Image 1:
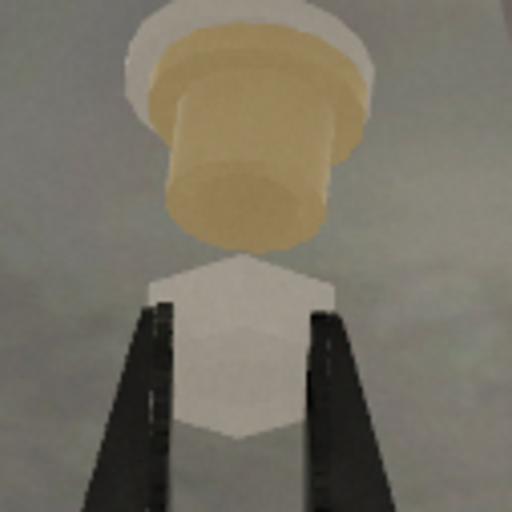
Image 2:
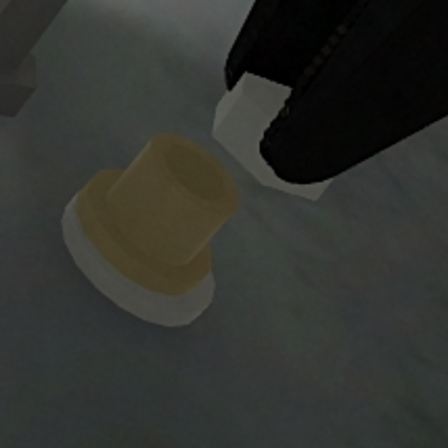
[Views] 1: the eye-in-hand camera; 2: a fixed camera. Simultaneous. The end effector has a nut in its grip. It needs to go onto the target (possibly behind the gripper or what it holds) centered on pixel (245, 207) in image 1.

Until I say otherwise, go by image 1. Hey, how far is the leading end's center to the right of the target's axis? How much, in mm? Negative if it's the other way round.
0.5
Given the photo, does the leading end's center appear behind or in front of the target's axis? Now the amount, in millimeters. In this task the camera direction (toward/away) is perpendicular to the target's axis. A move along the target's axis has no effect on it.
5.2 mm behind
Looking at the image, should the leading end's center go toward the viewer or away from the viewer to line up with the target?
toward
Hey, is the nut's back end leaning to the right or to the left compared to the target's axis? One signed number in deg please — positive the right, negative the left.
5
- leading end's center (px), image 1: (240, 313)
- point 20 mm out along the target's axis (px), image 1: (210, 503)
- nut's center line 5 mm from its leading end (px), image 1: (240, 383)
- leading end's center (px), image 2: (266, 153)
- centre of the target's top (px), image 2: (195, 173)
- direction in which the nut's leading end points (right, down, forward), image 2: [-0.55, 0.67, 0.50]
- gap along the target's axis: 4.4 mm
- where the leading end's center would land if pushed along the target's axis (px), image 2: (237, 185)
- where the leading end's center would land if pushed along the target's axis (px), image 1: (247, 254)
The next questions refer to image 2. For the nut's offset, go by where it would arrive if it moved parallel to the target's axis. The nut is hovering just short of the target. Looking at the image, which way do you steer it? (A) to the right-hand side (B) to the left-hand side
B
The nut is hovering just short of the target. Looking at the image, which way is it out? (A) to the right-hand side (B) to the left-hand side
A
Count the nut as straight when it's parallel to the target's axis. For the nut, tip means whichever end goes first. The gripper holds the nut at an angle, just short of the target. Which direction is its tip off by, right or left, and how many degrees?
Right, 5 degrees
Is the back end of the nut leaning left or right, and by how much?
Left, 5°
